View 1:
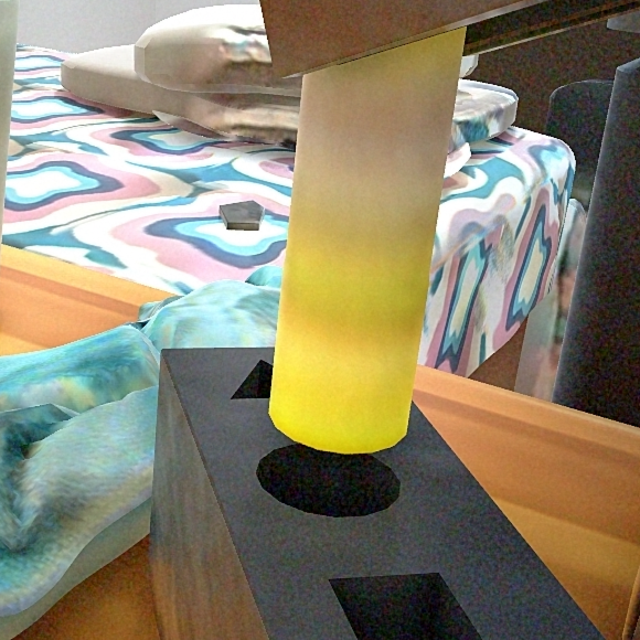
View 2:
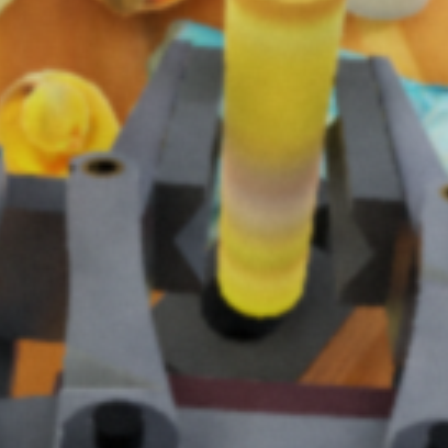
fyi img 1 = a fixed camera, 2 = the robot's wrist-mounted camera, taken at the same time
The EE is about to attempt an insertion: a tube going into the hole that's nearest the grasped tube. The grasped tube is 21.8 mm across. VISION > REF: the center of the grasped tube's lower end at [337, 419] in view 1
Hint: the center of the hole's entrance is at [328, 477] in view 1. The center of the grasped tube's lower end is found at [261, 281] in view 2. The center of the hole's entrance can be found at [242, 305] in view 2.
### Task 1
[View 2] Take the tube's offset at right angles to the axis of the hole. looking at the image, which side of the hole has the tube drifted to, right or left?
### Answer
right
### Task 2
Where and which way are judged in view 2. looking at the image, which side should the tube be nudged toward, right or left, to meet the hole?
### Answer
left
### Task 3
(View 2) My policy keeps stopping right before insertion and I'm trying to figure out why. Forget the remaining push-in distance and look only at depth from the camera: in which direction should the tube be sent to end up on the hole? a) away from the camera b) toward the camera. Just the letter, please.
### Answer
b
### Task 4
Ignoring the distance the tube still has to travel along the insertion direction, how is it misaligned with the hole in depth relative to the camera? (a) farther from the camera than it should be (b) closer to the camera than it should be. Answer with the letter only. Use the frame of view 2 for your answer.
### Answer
a
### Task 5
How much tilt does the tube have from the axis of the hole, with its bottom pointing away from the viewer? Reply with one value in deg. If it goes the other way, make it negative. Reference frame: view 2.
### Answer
1
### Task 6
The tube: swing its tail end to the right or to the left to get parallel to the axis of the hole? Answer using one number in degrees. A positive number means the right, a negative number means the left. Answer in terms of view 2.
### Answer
1
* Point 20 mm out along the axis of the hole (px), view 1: [342, 362]
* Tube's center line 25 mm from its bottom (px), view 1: [355, 274]
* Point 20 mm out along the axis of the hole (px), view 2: [247, 261]
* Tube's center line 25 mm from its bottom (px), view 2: [266, 224]
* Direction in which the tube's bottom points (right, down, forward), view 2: [-0.10, 0.66, 0.74]
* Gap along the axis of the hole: 7.9 mm
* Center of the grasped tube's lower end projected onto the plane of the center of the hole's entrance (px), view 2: [259, 297]
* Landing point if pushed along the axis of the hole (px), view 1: [332, 463]
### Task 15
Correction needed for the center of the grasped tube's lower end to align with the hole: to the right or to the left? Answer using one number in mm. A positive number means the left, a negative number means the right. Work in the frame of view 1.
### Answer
0.4
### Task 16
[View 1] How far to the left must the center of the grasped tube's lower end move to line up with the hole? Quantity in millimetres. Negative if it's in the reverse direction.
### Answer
0.4
